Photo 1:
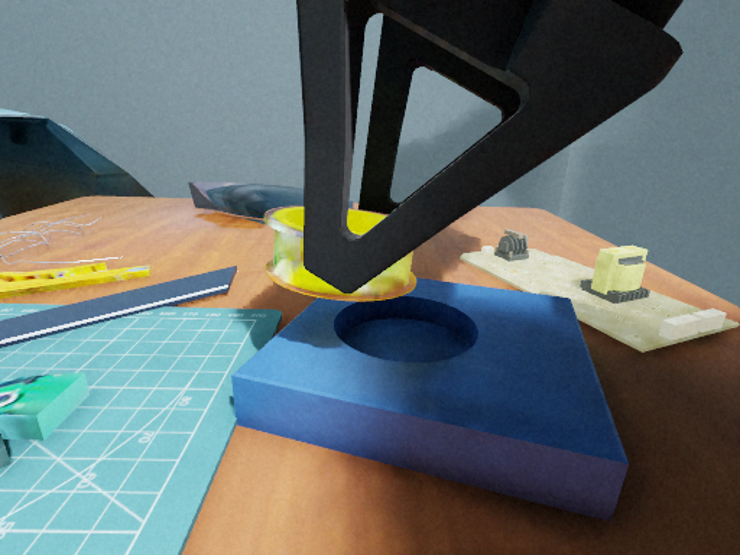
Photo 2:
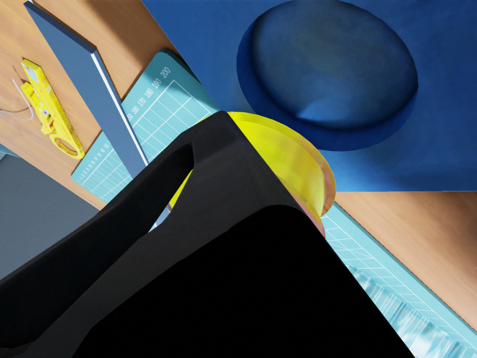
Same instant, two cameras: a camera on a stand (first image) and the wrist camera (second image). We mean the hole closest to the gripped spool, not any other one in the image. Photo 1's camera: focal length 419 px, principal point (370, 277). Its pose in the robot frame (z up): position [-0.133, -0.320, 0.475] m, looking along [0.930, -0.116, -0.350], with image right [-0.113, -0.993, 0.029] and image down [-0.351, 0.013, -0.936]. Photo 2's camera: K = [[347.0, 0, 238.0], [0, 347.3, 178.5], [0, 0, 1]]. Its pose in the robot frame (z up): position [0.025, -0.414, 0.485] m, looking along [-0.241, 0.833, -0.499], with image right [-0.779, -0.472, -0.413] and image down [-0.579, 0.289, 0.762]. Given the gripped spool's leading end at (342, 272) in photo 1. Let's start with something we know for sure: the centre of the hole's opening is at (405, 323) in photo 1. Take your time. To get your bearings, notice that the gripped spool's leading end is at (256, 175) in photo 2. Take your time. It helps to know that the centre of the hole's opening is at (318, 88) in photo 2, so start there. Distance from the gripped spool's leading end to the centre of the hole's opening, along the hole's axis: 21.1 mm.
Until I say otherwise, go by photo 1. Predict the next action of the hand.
Swing the gripped spool's rear end 5° left, pivoting on its leading end. Shift the gripped spool 22 mm right and 6 mm away from the camera. Then slide it straight in.
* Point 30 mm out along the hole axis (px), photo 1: (410, 242)
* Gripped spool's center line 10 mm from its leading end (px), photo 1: (345, 242)
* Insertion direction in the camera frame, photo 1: [-0.03, 0.94, 0.35]
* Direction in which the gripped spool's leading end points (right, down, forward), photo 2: [0.38, -0.72, 0.57]
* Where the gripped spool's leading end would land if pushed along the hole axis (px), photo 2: (280, 128)
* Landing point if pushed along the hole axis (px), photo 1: (341, 330)
